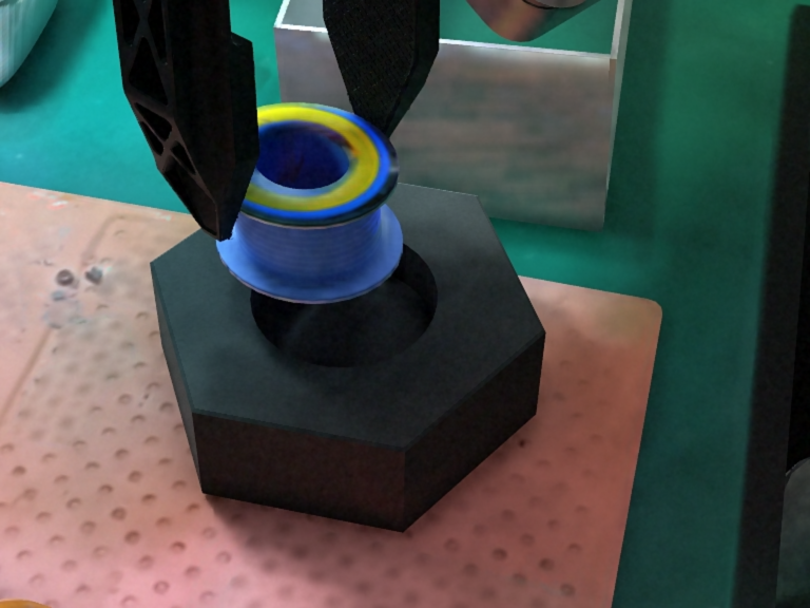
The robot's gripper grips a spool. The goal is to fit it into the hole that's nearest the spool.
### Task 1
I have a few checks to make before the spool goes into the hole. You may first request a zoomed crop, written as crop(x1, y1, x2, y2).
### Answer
crop(70, 30, 470, 430)
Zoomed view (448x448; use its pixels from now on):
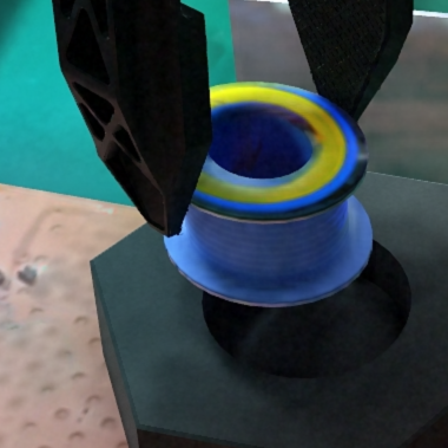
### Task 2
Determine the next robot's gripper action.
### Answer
Tilt the spool's rear end 5° left and 5° toward the camera, pivoting on its bottom. Move the spool 7.6 mm right and 5.0 mm toward the camera. Then guide it straight in.
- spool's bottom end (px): (268, 235)
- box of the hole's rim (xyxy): [202, 223, 410, 377]
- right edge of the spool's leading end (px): (374, 239)
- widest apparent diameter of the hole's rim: 209 px
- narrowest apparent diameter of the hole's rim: 155 px
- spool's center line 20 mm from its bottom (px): (273, 157)
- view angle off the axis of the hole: 43°
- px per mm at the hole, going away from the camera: 3.5
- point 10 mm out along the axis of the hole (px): (306, 263)
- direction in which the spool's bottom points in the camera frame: [-0.09, 0.74, 0.66]
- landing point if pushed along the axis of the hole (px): (270, 281)
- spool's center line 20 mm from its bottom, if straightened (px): (265, 162)
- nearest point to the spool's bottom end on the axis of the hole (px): (306, 252)
